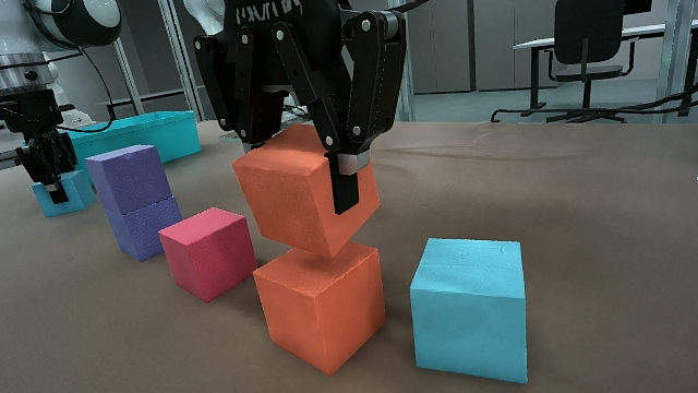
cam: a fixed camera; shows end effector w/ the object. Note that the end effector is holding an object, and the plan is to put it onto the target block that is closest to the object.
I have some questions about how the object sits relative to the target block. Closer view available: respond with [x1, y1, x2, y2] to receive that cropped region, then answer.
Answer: [210, 60, 500, 350]
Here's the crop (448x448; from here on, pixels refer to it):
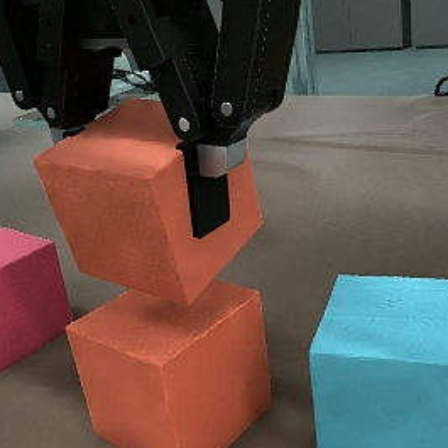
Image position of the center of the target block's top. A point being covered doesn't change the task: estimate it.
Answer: x=163, y=307
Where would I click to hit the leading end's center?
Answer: x=172, y=249
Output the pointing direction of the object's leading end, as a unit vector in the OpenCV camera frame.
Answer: [0.19, 0.84, 0.51]
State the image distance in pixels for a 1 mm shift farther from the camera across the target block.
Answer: 1.1
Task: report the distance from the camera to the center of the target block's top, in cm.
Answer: 26.7 cm
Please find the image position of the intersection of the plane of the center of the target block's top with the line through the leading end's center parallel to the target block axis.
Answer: x=180, y=293
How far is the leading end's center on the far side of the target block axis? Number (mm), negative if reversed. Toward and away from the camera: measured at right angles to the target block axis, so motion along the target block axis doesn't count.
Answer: +10.0
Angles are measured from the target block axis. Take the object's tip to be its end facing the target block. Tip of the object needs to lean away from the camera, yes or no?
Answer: No
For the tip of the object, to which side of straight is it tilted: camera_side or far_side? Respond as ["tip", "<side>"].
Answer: ["tip", "far_side"]
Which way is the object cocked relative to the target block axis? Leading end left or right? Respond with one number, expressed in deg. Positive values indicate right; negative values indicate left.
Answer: +4.4
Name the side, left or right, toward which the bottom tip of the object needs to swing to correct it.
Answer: left
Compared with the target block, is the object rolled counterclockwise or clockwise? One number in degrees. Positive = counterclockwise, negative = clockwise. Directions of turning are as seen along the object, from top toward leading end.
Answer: +6.2
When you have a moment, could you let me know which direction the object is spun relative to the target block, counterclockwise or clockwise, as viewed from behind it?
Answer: Counterclockwise
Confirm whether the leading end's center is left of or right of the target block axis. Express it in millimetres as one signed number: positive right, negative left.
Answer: +8.7
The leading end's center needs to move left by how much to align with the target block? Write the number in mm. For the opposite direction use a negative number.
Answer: +8.7
